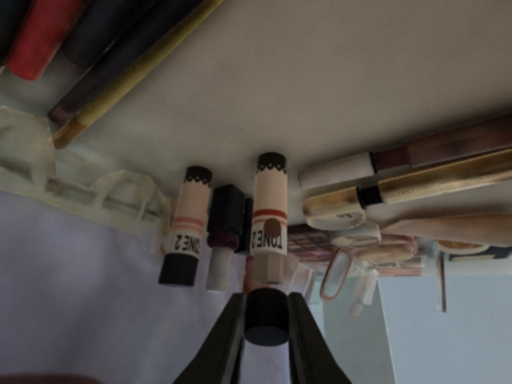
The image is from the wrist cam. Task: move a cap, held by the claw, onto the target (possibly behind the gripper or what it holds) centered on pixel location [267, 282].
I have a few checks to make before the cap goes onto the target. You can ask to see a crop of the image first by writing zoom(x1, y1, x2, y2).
zoom(210, 260, 310, 360)
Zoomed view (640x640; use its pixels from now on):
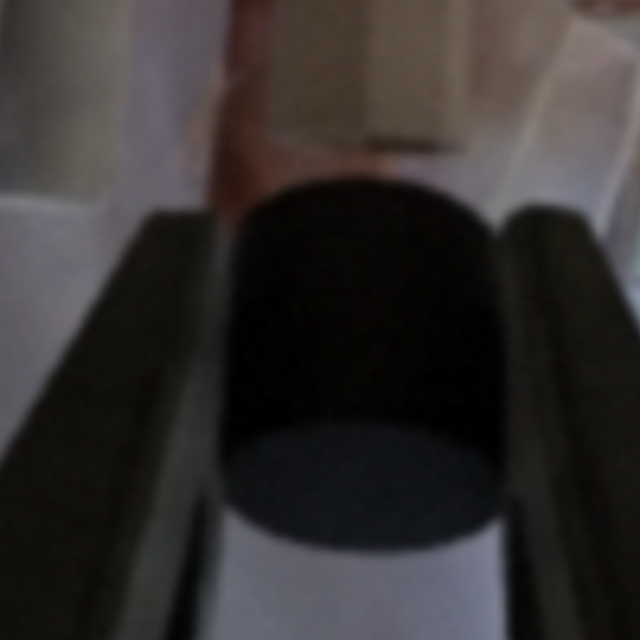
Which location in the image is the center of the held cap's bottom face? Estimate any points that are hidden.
[365, 248]
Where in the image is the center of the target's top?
[367, 145]
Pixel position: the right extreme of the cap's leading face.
[504, 254]
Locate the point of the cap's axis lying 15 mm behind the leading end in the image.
[363, 474]
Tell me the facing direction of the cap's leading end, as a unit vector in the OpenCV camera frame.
[0.05, -0.58, 0.81]
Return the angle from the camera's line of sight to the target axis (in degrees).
84°
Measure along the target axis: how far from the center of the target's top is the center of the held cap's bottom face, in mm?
7.2 mm
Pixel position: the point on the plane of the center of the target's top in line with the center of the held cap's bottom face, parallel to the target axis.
[369, 141]
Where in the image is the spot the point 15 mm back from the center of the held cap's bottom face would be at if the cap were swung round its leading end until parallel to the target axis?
[356, 494]
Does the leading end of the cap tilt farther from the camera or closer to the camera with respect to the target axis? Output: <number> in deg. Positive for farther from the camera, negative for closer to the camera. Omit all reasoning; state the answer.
27
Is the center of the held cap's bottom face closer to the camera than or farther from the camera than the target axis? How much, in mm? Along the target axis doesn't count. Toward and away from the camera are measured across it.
Can't tell exactly from this view: probably between 5.0 mm closer and 12.0 mm farther. I'd look again from closer, or from another side.
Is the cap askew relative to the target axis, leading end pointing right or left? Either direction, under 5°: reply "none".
none
